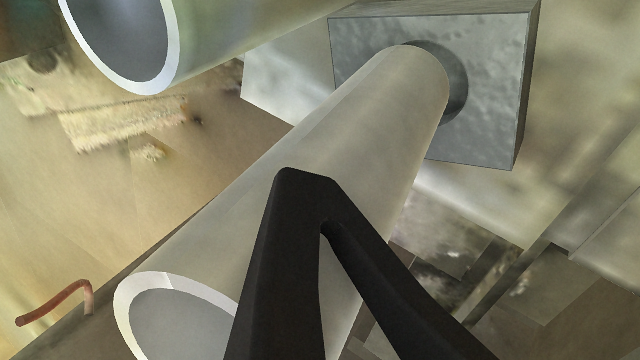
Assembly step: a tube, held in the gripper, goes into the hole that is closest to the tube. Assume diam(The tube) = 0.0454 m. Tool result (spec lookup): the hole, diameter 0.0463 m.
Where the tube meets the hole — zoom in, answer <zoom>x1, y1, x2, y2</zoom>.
<zoom>230, 0, 560, 330</zoom>
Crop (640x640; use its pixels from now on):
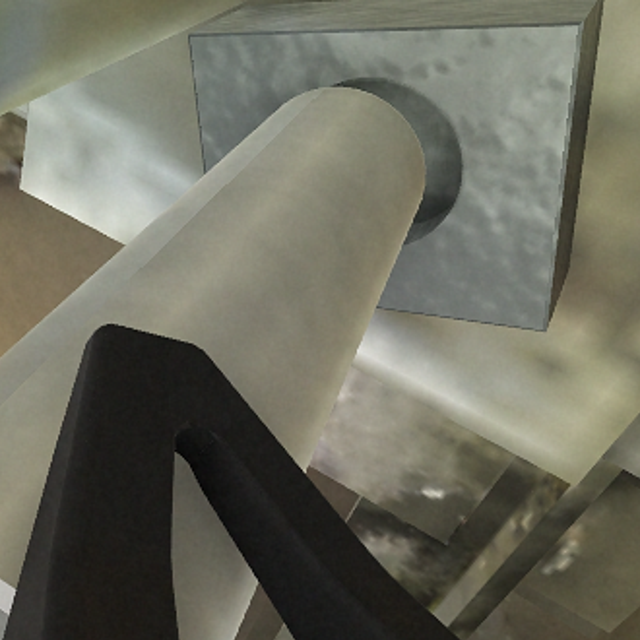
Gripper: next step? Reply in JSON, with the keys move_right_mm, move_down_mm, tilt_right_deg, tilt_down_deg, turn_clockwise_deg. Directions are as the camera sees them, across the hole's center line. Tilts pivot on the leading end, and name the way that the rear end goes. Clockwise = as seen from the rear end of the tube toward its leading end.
{"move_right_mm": 7.3, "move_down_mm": -1.6, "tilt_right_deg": -7, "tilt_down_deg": 4, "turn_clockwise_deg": 0}
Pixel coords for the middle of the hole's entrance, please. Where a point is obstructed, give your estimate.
[371, 167]
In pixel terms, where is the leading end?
[335, 176]
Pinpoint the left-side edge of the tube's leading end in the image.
[252, 162]
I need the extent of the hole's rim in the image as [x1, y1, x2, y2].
[289, 76, 462, 248]
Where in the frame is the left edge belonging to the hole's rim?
[289, 150]
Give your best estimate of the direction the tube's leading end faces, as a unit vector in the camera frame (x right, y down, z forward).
[0.39, -0.49, 0.78]
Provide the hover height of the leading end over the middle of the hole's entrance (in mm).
6.6 mm
